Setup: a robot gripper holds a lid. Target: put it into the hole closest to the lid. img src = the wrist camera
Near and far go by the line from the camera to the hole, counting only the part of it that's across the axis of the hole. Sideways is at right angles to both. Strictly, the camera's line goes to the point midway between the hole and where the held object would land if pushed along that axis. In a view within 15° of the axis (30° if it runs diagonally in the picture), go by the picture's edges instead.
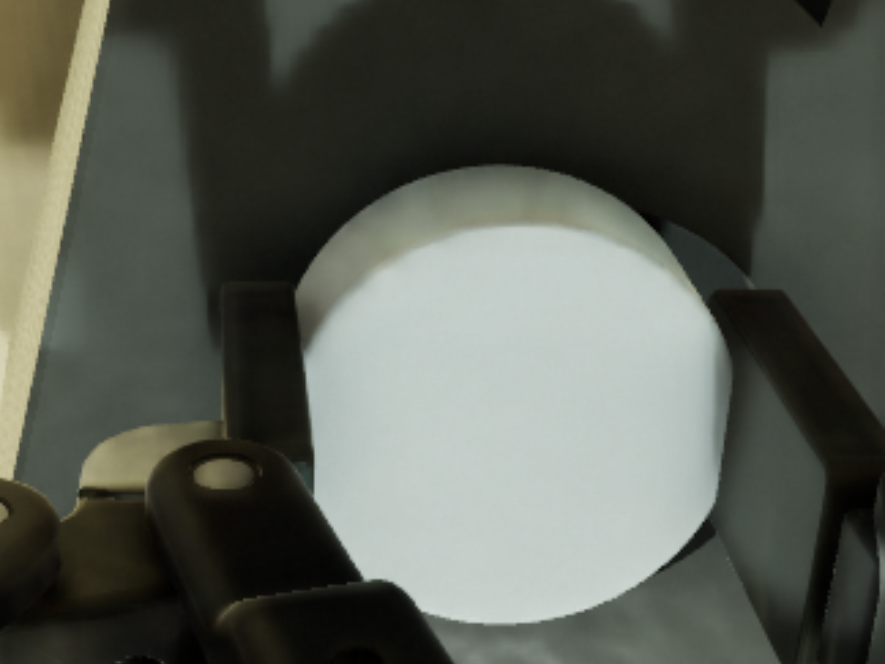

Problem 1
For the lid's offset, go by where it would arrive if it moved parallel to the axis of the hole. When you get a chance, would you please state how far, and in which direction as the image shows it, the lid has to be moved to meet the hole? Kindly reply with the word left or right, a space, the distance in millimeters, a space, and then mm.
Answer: right 6 mm

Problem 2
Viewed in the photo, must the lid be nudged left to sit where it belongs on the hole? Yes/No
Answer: No

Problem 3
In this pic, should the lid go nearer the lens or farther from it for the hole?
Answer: Farther

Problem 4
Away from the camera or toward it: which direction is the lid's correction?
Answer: Away from the camera.

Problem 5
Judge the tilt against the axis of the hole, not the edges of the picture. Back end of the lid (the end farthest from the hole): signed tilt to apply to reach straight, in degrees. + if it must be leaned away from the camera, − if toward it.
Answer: 2°

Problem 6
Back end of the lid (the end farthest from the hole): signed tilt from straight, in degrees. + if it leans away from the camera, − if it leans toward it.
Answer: -2°

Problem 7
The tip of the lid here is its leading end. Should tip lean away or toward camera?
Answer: toward
